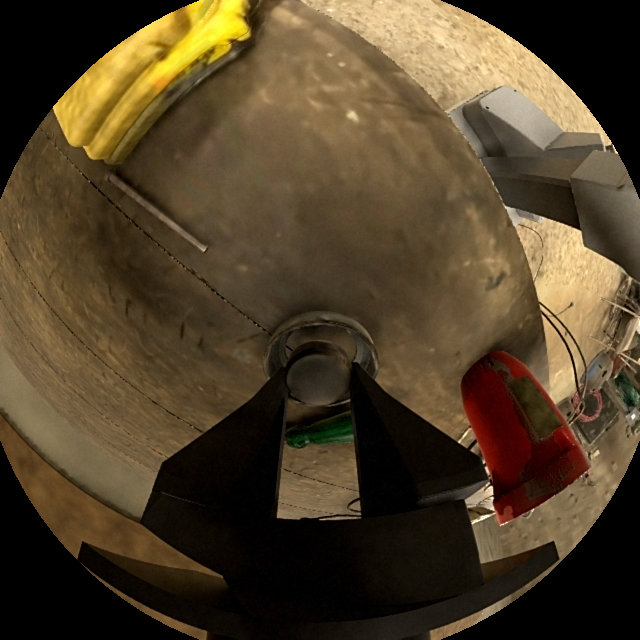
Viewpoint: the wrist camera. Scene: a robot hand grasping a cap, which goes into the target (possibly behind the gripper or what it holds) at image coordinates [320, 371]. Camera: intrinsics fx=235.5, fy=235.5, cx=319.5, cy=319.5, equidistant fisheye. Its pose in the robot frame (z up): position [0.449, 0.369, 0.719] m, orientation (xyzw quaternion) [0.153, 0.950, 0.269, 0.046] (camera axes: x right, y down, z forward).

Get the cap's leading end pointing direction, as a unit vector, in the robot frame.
[0.06, 0.17, -0.98]
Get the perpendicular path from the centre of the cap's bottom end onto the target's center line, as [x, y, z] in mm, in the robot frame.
[2.0, 9.2, 0.0]
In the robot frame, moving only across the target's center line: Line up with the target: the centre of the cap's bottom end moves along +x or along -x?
+x
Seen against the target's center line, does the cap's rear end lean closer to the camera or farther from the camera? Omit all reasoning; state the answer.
closer
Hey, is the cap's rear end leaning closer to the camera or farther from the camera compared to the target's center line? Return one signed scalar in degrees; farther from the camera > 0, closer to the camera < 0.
-10
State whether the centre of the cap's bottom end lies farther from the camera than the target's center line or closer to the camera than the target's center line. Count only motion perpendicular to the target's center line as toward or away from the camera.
closer
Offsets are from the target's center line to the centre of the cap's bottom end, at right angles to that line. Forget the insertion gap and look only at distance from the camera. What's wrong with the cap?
Too close to the camera.
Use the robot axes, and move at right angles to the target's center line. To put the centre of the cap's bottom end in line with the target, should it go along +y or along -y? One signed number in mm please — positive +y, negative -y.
+9.2
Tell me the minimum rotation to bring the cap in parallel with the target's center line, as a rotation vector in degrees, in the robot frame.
[-10, 4, 0]
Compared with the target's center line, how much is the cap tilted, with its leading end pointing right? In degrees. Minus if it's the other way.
0
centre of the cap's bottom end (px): (318, 368)
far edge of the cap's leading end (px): (318, 393)
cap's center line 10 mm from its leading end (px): (318, 380)
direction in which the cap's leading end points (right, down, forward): [0.00, -0.37, 0.93]
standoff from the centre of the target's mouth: 7.1 mm
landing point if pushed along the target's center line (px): (318, 358)
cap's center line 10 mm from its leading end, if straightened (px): (318, 383)
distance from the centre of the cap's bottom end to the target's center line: 9.4 mm
